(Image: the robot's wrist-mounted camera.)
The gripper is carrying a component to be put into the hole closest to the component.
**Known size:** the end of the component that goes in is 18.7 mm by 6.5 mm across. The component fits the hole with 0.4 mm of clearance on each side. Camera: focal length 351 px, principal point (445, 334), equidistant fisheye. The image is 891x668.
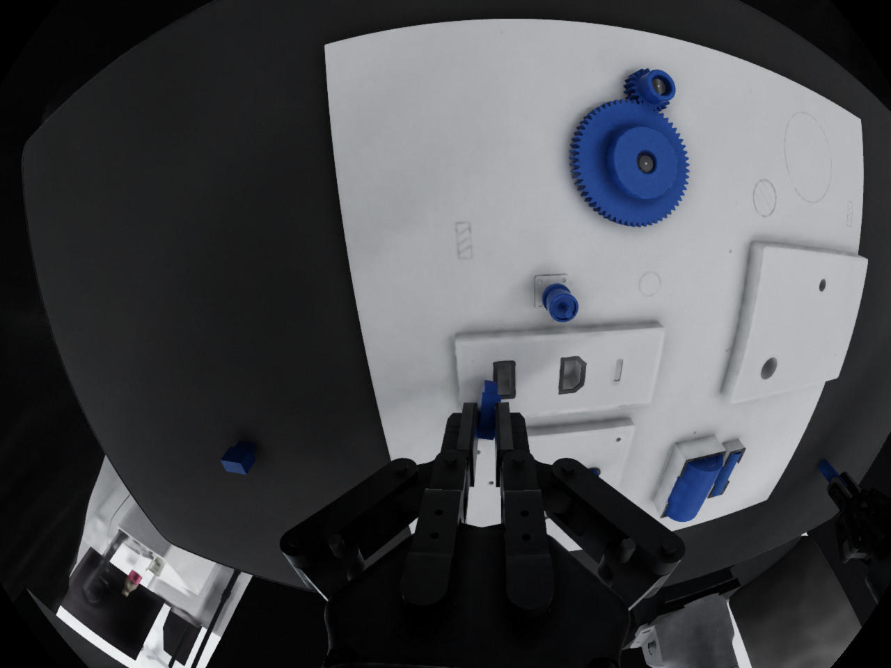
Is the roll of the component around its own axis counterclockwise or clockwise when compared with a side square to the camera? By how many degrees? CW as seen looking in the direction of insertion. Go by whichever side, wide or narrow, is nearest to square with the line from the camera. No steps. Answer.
Clockwise, 12 deg
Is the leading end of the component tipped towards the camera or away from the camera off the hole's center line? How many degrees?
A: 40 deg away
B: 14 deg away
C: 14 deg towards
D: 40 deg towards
C
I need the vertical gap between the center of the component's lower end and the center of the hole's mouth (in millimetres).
5.0 mm
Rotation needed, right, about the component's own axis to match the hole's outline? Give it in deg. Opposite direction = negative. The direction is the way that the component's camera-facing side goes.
-14
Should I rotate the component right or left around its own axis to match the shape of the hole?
Left
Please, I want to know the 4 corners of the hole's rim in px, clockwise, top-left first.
(497, 365), (511, 364), (511, 395), (497, 396)
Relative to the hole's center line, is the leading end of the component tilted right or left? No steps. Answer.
Right
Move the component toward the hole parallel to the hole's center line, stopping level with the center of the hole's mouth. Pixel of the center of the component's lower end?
(486, 387)
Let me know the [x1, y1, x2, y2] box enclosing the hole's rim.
[497, 364, 511, 396]
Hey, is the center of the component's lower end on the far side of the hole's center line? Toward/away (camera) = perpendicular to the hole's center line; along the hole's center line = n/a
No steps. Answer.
Yes
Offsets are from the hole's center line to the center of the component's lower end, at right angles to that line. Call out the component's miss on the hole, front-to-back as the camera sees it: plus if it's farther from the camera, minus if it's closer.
+2.9 mm
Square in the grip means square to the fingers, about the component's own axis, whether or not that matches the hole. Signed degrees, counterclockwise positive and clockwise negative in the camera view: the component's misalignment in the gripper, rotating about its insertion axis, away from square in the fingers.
-13°
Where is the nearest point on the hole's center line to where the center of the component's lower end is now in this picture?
(505, 385)
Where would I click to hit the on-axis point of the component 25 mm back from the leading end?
(486, 431)
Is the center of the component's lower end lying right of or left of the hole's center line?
Left
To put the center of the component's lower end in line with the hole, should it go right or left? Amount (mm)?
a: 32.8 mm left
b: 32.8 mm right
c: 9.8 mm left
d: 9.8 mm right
d
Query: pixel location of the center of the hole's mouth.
(504, 380)
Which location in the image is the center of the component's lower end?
(487, 392)
